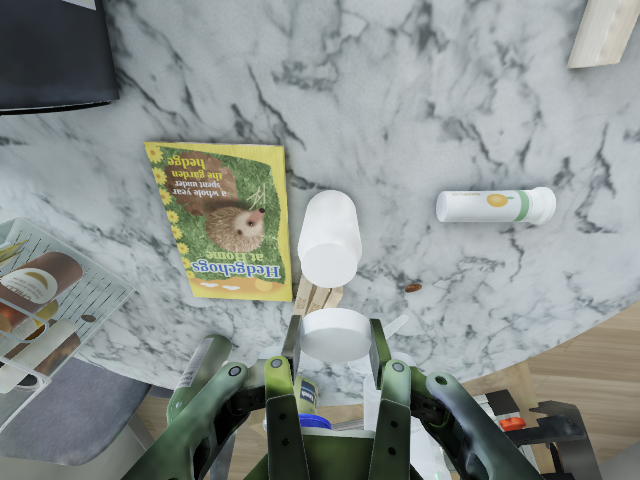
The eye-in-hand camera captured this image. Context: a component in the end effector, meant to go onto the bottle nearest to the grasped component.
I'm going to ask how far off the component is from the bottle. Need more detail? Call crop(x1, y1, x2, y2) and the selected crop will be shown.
crop(190, 190, 370, 370)
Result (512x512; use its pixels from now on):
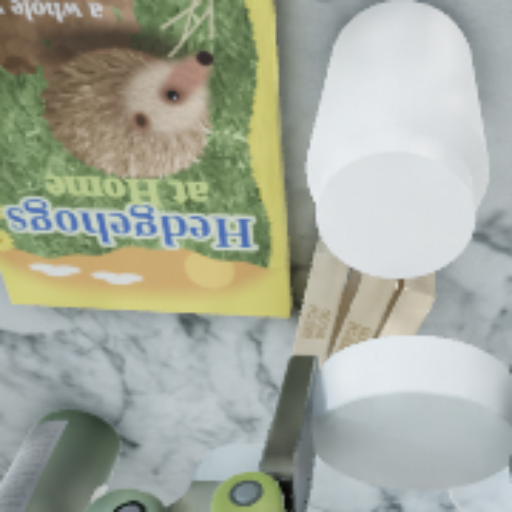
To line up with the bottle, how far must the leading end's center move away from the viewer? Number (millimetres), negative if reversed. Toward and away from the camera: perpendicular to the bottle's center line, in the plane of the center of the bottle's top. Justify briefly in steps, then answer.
Leading end at x=414, y=392, bottle at x=395, y=218
Gap along the axis ≈ 33.7 mm
Pushed straight on, it lands at x=414, y=291
Its miss has a component of 72.3 px away from the viewer
Scale that way ≈ 2.9 px/mm
Offset = 72.3 / 2.9 = 24.9 mm
Answer: -24.9
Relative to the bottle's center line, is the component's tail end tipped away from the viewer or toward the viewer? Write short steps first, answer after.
If it were straight, the component would be seen about 51° from end-on
It's seen about 61° from end-on
Its tail end leans 61 - 51 = 10° away from the viewer, so its leading end points toward the viewer
Answer: Away
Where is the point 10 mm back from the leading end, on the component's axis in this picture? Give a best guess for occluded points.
x=414, y=433
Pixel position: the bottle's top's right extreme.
x=476, y=220
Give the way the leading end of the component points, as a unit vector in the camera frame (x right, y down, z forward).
[0.05, -0.66, 0.75]
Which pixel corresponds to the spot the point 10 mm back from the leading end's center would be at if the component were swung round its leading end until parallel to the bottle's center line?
x=414, y=428
